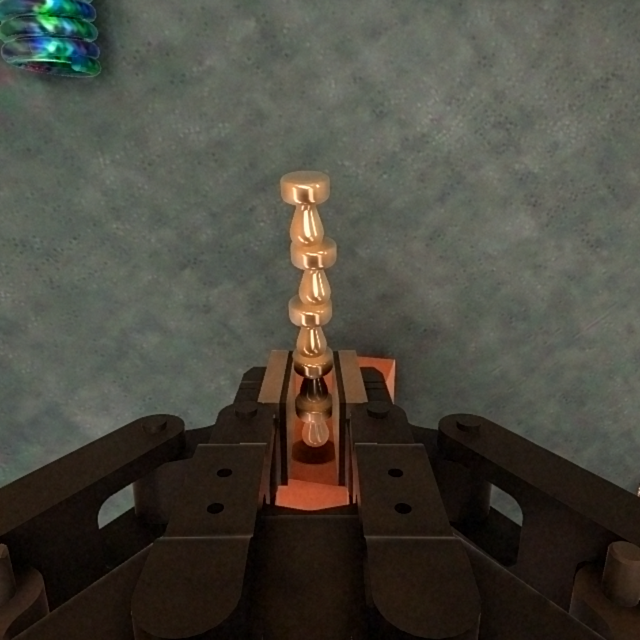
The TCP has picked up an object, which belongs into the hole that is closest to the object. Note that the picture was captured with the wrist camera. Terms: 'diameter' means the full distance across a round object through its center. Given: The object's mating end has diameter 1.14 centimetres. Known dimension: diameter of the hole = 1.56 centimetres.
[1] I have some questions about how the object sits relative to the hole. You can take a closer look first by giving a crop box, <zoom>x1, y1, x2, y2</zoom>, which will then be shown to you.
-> <zoom>250, 300, 470, 520</zoom>
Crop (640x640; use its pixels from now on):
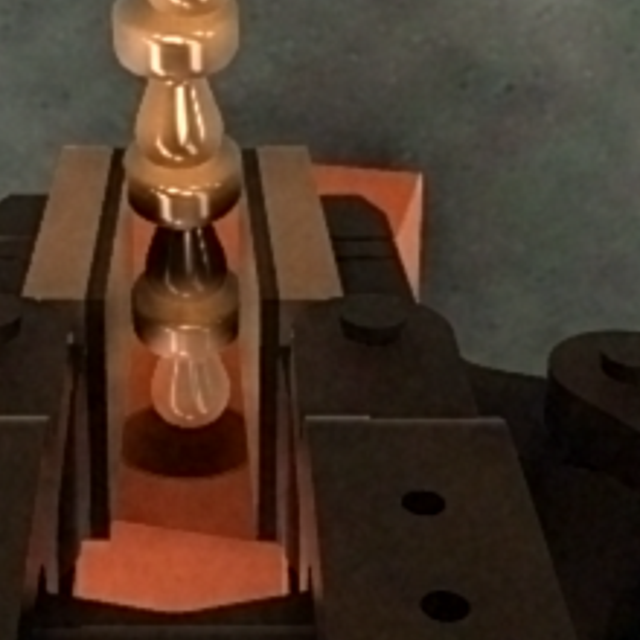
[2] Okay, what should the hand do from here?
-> Swing the object's tail end 14.2° away from the camera, pivoting on its leading end. Shift the object 3.6 mm away from the camera. Then slide it straight in.
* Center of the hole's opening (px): (187, 438)
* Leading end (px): (190, 408)
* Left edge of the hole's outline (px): (116, 439)
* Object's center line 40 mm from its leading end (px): (179, 92)
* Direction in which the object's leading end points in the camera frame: [0.02, 0.85, 0.52]
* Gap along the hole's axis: 5.9 mm
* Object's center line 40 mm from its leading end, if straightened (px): (188, 48)
